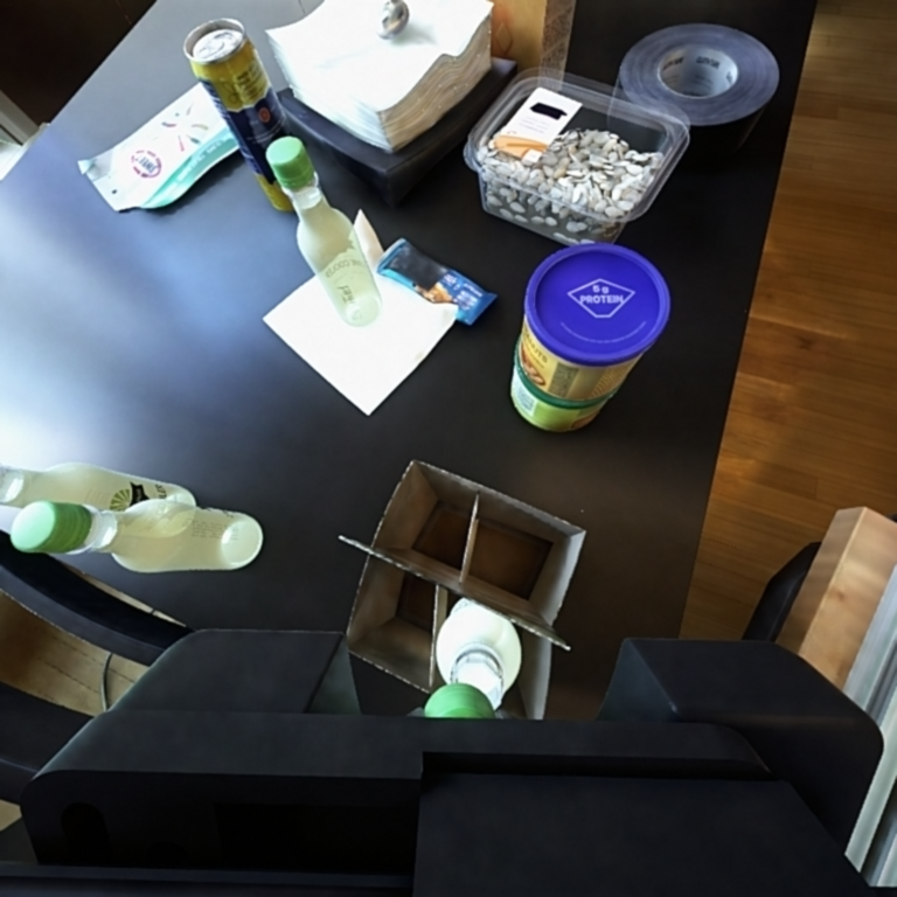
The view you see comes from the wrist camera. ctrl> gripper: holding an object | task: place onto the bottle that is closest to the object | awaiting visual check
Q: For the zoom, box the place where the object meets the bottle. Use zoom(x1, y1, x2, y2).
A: zoom(360, 660, 550, 850)
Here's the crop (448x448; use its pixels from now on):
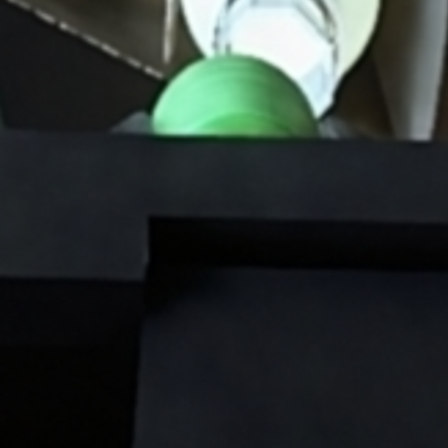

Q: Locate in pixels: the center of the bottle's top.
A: (273, 71)

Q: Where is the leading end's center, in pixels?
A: (234, 146)

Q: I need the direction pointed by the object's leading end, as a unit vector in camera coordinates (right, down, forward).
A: [-0.01, 0.16, 0.99]

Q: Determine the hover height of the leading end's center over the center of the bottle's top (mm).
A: 17.4 mm

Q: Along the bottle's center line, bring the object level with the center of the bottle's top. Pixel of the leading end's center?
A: (241, 103)

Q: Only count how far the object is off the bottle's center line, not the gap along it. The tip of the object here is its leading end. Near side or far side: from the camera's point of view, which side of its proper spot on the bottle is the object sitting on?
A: Far side

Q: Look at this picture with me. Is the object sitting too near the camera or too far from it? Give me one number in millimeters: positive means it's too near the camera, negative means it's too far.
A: -5.5 mm

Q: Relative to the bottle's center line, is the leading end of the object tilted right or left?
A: Left

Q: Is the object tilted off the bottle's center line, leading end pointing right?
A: No
